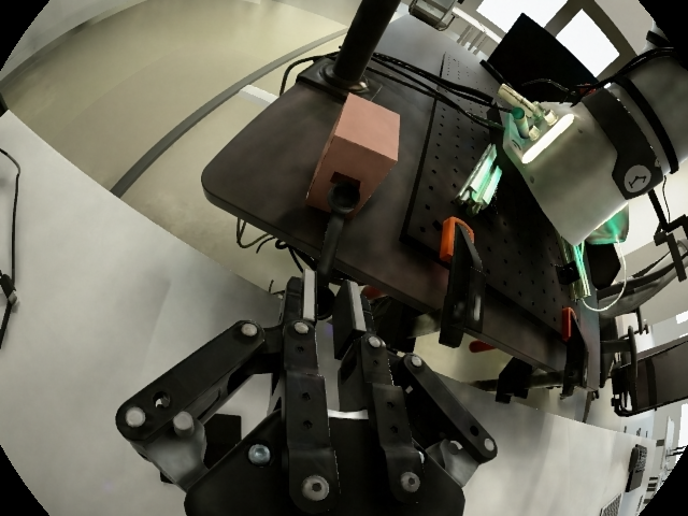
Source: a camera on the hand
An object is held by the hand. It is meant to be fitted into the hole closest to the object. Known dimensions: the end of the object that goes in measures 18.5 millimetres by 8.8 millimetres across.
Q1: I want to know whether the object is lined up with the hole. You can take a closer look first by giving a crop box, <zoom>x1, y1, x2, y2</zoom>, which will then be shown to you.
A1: <zoom>260, 120, 420, 280</zoom>
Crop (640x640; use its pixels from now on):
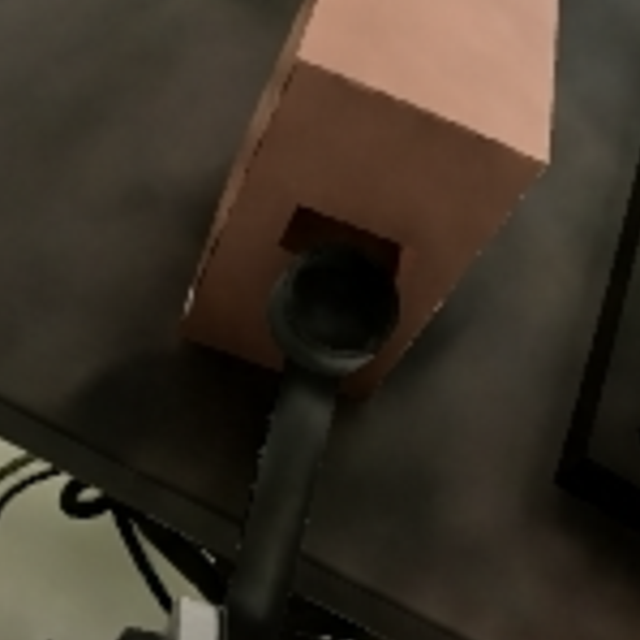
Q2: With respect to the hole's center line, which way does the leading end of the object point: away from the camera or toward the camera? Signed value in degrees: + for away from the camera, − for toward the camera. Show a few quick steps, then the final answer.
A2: If it were straight, the object would be seen about 48° from end-on
It's seen about 63° from end-on
Its back end leans 63 - 48 = 15° away from the camera, so its leading end points toward the camera
Final answer: -15
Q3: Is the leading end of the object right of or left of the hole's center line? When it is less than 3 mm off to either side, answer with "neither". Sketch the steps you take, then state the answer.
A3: Leading end at (346, 255), hole at (347, 248)
Gap along the axis ≈ 1.5 mm
Pushed straight in, it lands at (347, 248)
Its miss has a component of 0.3 px right
Scale that way ≈ 6.42 px/mm
Offset = 0.3 / 6.42 = 0.0 mm
Final answer: neither
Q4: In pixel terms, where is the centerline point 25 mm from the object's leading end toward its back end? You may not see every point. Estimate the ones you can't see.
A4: (311, 403)
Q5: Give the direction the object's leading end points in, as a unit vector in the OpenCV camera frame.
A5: [0.21, -0.96, 0.21]
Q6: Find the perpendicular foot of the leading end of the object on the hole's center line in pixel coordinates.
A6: (345, 255)
